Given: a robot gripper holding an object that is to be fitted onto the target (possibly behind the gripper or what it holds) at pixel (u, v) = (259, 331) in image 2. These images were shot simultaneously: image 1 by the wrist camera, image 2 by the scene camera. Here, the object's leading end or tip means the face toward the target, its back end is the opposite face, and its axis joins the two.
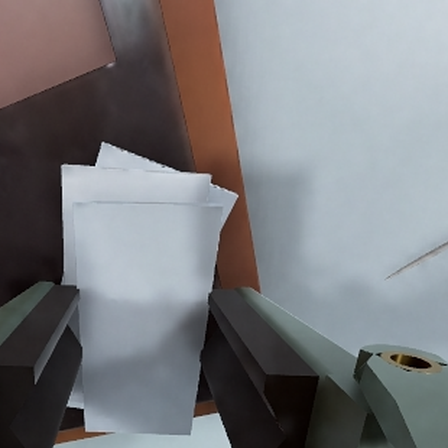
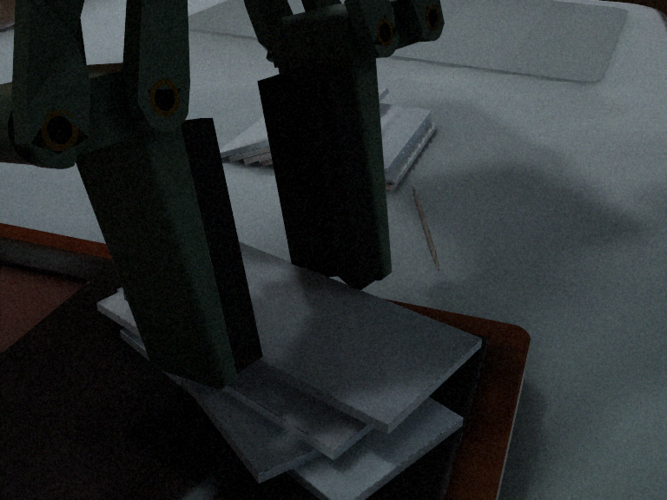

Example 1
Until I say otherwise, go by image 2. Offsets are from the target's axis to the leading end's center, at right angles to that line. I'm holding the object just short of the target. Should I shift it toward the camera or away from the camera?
I should shift it away from the camera.
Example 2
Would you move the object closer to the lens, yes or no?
No
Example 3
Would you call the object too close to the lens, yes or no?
Yes
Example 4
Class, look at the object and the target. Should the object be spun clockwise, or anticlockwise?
clockwise
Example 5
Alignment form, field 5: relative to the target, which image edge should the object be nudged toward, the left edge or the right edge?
Left edge
